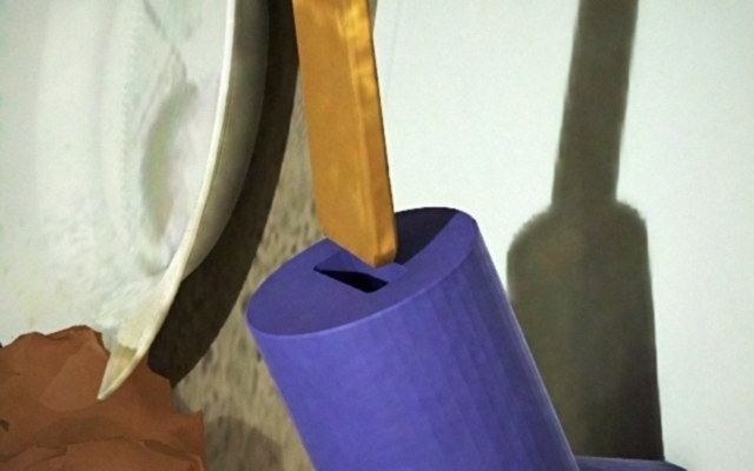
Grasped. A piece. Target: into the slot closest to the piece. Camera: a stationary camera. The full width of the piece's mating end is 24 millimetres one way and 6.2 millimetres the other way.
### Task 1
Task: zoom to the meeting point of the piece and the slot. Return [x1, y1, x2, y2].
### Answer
[70, 0, 470, 400]
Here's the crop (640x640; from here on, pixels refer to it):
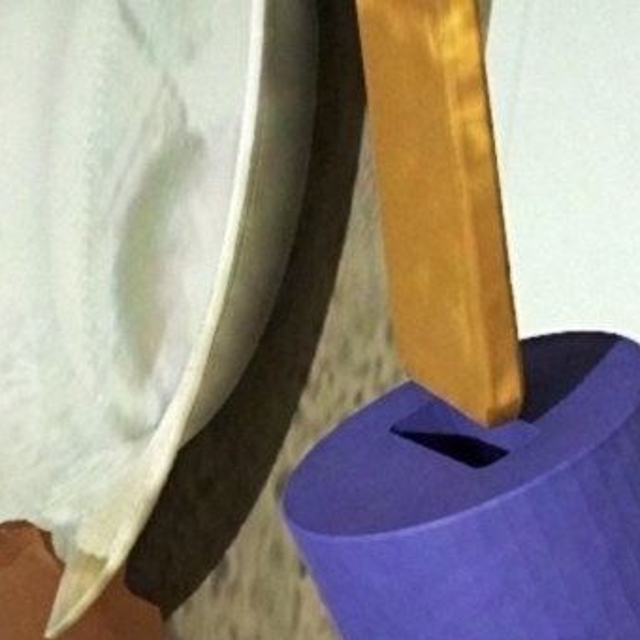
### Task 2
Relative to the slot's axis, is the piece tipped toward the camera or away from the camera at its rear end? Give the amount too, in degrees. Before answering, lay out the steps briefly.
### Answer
If it were straight, the piece would be seen about 69° from end-on
It's seen about 64° from end-on
Its rear end leans 69 - 64 = 5° toward the camera, so its leading end points away from the camera
Answer: toward, 5°
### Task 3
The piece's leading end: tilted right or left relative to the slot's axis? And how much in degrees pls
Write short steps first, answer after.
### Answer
Leading end at (462, 398)
50 mm back along its center line: (416, 20)
If it were straight, that would be at (305, 39)
The difference has a component of 108.8 px right
At about 8.41 px/mm, that's 108.8 / 8.41 = 12.9 mm
Its rear end leans asin(12.9 / 50) = 15° that way, so its leading end points left
Answer: left, 15°
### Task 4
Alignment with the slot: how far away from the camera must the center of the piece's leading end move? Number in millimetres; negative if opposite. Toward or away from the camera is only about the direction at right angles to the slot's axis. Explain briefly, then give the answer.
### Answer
Leading end at (462, 398), slot at (464, 430)
Gap along the axis ≈ 4.5 mm
Pushed straight in, it lands at (476, 429)
Its miss has a component of 4.0 px toward the camera
Scale that way ≈ 2.9 px/mm
Offset = 4.0 / 2.9 = 1.4 mm
Answer: 1.4
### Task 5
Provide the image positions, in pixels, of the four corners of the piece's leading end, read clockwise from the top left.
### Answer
(400, 377), (440, 363), (527, 419), (485, 434)
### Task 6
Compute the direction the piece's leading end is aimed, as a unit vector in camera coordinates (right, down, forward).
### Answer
[0.11, 0.90, 0.43]
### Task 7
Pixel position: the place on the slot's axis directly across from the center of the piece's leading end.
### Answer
(450, 399)
